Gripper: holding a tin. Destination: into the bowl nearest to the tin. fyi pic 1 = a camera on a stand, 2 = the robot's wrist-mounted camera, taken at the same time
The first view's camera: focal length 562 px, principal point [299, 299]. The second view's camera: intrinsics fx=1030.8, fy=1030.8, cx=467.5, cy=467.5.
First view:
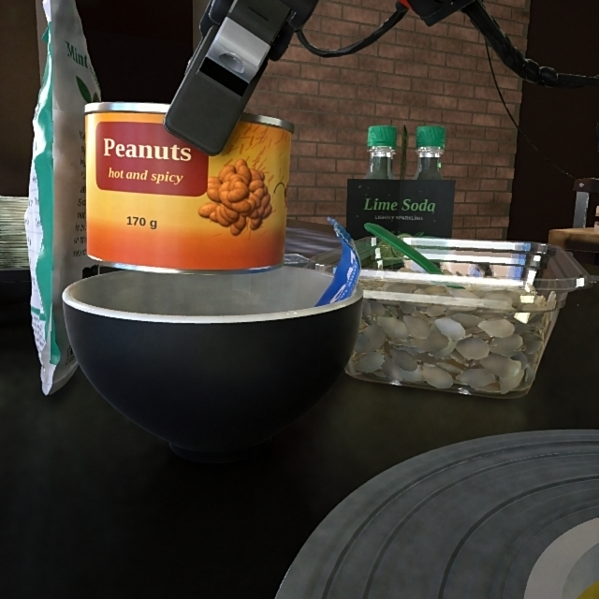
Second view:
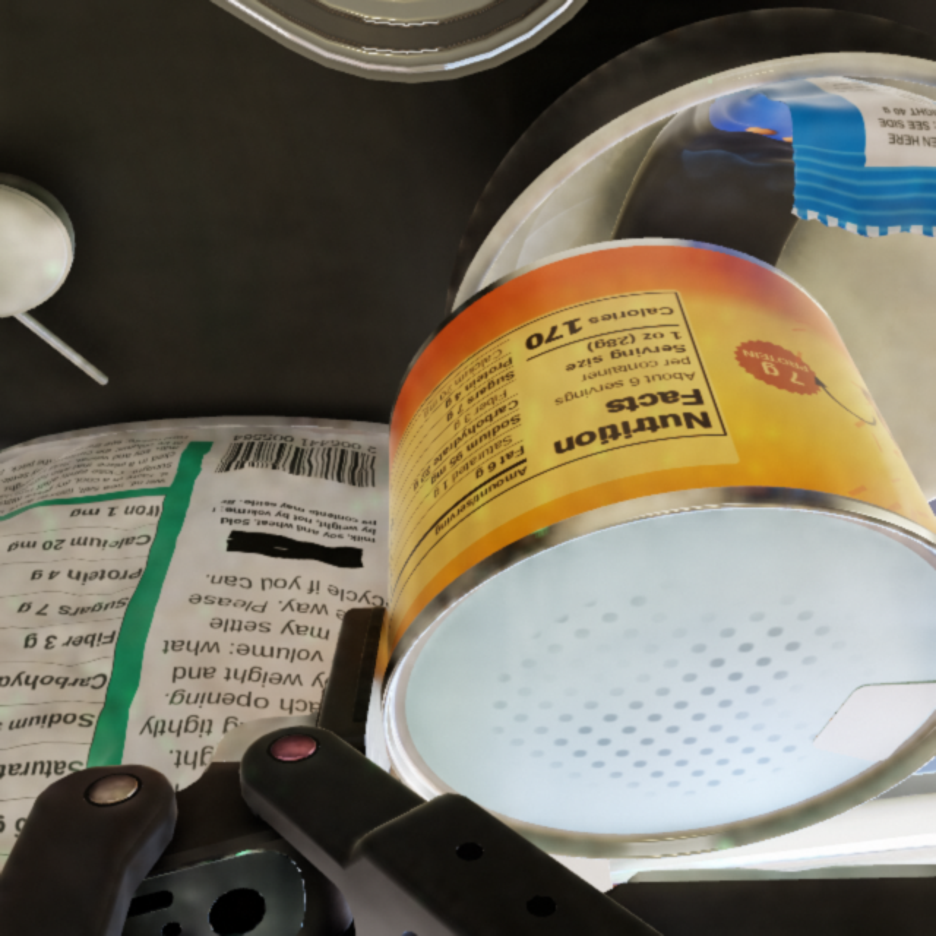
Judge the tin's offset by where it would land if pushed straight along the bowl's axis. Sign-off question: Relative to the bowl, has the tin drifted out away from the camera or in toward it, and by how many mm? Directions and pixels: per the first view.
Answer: Out away from the camera, 25.3 mm
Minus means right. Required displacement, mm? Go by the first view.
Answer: -12.1 mm
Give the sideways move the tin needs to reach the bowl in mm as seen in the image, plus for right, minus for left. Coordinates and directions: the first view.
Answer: +12.1 mm
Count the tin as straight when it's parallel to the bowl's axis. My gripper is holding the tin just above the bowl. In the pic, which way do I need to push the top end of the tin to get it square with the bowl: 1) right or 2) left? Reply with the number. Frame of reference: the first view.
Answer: 2
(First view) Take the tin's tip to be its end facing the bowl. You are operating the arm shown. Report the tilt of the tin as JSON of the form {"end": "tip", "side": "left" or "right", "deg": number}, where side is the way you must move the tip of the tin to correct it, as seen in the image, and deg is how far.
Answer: {"end": "tip", "side": "right", "deg": 3}
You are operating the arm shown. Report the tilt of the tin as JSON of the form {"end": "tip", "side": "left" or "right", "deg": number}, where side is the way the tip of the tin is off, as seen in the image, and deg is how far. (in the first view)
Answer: {"end": "tip", "side": "left", "deg": 3}
